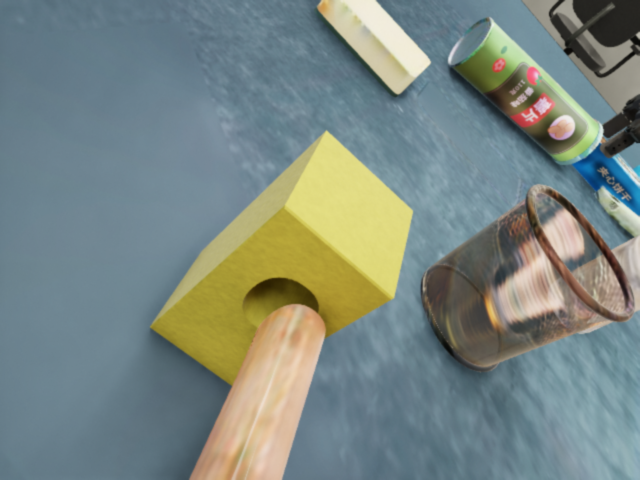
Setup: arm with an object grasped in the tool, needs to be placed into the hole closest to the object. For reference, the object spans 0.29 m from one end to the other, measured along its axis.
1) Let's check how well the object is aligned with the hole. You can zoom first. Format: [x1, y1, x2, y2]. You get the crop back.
[150, 180, 450, 480]
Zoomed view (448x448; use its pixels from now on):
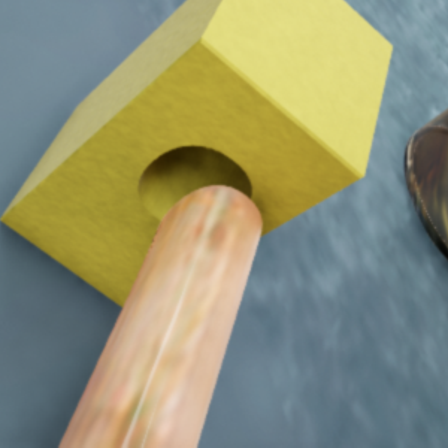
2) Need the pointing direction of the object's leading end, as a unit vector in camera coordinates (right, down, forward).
[0.17, -0.45, 0.88]
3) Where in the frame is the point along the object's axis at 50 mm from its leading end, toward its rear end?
[149, 390]
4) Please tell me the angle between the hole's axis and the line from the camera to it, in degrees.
50 deg
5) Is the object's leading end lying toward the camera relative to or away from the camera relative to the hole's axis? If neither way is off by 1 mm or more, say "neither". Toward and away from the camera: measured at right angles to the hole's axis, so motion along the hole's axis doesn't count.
away
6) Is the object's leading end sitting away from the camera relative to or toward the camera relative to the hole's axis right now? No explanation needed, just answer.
away
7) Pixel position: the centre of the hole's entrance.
[193, 191]
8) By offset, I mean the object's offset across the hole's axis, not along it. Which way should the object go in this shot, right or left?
It should go left.
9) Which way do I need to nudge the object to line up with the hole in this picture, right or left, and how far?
Left, 7.1 mm
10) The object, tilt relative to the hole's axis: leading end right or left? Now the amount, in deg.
left, 1 deg
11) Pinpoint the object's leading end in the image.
[210, 226]
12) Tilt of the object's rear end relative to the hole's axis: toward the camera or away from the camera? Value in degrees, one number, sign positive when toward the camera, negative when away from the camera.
13
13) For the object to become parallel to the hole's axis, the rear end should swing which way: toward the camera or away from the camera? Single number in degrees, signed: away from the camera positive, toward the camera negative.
13
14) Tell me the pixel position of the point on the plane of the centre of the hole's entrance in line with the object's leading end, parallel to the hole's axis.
[215, 213]
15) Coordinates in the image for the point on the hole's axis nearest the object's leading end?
[187, 204]
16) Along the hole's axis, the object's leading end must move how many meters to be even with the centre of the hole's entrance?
0.0043 m
